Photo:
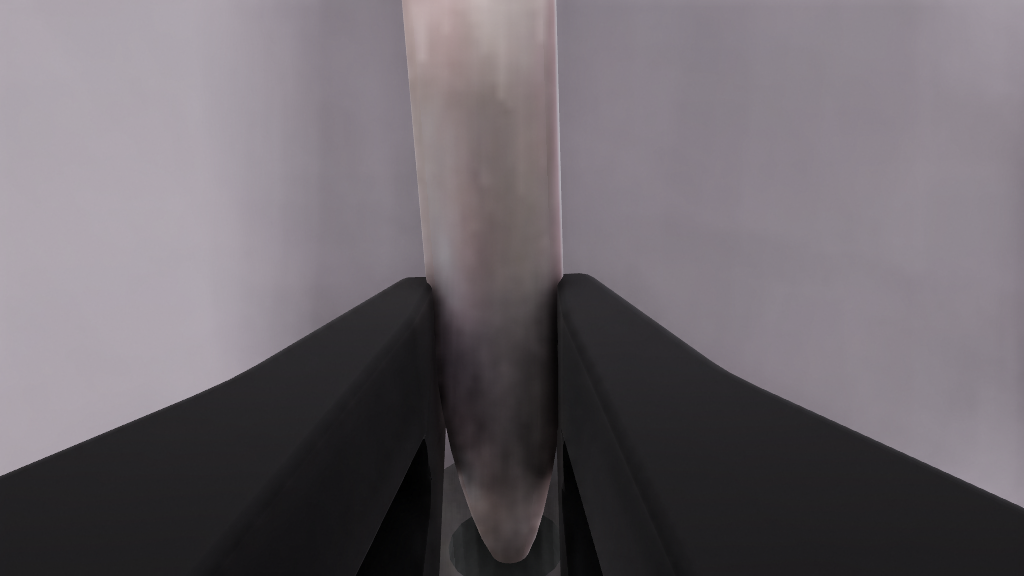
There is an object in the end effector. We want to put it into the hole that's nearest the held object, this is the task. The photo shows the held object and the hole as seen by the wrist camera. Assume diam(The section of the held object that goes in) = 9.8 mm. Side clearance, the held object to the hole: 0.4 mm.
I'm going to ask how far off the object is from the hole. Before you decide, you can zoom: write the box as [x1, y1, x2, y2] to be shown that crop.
[290, 36, 830, 576]
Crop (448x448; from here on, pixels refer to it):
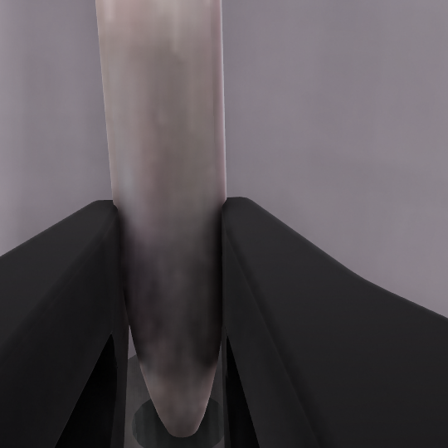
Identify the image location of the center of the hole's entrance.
(179,422)
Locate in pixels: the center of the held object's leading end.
(182,427)
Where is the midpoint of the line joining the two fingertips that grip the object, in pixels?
(173,252)
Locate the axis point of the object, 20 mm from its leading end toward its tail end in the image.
(173,267)
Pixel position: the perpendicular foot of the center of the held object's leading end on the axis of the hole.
(179,416)
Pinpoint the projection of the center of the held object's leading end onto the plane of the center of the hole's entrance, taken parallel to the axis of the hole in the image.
(182,433)
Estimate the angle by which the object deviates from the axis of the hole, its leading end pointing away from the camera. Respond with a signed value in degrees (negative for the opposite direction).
-4
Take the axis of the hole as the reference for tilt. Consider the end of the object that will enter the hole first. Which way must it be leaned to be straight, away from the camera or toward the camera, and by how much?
Away from the camera, 4°
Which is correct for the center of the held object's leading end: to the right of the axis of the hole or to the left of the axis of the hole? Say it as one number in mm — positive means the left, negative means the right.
-0.3
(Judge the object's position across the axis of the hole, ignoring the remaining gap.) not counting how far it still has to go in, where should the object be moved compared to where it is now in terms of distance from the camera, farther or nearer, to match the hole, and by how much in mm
farther, 1.7 mm
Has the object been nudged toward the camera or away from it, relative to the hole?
Toward it
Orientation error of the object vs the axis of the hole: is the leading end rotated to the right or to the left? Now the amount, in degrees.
0°
